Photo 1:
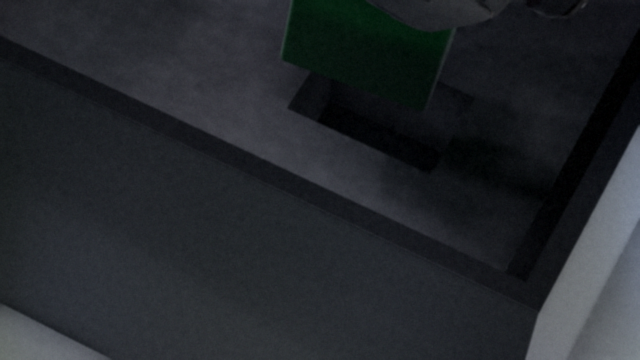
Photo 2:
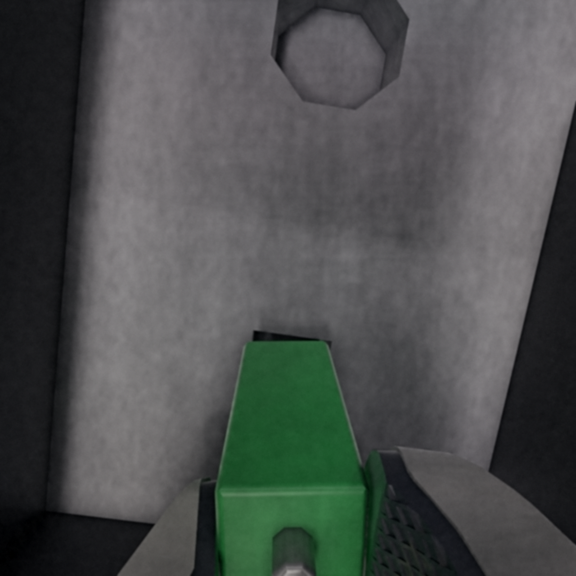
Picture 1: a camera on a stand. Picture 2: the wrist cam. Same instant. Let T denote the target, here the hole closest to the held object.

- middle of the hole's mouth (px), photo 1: (381, 103)
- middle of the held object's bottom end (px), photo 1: (366, 51)
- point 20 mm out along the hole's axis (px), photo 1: (388, 44)
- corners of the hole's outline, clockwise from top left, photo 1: (334, 33), (476, 97), (430, 175), (285, 108)
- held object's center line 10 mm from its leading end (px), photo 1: (373, 22)
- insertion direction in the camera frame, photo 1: [-0.04, 0.53, 0.85]
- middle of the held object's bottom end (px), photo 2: (286, 399)
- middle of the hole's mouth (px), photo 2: (283, 392)
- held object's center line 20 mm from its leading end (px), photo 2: (287, 450)
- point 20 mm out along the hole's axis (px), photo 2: (284, 427)
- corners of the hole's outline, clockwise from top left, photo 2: (252, 329), (332, 340), (313, 453), (236, 443)
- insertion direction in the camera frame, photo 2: [-0.02, -0.16, 0.99]
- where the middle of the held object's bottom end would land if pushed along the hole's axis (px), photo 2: (284, 377)
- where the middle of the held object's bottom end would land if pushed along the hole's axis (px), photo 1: (361, 95)
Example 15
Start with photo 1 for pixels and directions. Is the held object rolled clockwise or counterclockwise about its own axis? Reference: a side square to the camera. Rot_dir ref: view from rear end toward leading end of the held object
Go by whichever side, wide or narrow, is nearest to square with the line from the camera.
clockwise
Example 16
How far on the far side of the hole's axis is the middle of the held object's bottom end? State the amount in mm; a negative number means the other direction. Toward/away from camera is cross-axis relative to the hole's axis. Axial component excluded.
1.4
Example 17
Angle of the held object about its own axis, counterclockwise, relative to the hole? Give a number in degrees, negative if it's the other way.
9
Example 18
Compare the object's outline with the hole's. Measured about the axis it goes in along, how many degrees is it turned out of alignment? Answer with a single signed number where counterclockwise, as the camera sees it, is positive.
+9 degrees
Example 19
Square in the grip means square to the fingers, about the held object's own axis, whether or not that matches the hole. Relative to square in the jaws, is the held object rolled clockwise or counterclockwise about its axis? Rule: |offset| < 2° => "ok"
ok
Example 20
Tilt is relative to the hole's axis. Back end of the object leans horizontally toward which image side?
Right
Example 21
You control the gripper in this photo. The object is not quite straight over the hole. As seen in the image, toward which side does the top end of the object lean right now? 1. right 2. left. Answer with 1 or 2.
1
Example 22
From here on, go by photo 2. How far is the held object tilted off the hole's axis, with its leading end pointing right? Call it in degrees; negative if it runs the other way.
0
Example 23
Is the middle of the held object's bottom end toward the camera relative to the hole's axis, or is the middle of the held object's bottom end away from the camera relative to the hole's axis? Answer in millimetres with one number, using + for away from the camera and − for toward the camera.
-4.4
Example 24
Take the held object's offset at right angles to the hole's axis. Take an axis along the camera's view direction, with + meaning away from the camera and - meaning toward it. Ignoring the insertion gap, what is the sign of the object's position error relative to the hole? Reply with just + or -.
-
